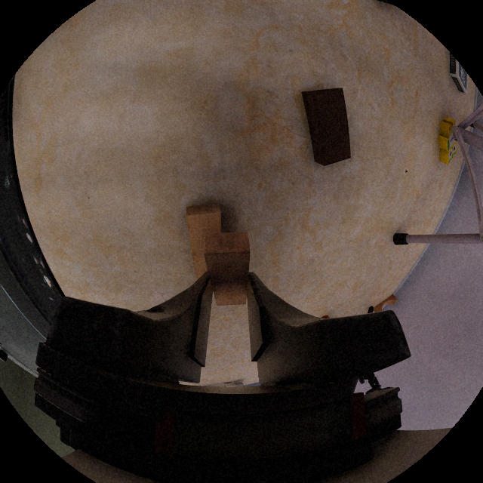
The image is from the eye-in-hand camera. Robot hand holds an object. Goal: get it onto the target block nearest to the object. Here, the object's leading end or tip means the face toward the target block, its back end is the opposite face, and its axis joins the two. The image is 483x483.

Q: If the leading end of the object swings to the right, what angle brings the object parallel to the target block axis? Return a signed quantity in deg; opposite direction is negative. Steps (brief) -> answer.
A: Leading end at [228, 267]
10 mm back along its center line: [229, 279]
If it were straight, that would be at [231, 277]
The difference has a component of 2.8 px to the left
At about 1.42 px/mm, that's 2.8 / 1.42 = 2.0 mm
Its back end leans asin(2.0 / 10) = 12° that way, so its leading end points to the right
=> -12
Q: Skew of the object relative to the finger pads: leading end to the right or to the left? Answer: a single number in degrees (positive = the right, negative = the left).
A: -3
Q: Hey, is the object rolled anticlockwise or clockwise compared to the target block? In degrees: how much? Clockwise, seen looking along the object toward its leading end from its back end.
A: 3° anticlockwise
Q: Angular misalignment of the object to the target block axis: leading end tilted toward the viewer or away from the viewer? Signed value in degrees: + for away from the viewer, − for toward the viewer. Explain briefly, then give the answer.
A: If it were straight, the object would be seen about 45° from end-on
It's seen about 57° from end-on
Its back end leans 57 - 45 = 12° away from the viewer, so its leading end points toward the viewer
=> -12
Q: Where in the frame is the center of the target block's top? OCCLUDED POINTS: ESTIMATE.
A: [207, 254]
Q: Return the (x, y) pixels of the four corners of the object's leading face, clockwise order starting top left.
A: [204, 233], [248, 231], [244, 289], [216, 290]
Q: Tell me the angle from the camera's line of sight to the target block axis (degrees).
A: 40
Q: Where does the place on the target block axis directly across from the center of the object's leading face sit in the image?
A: [210, 273]
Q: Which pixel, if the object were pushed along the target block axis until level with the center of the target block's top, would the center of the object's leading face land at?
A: [223, 249]
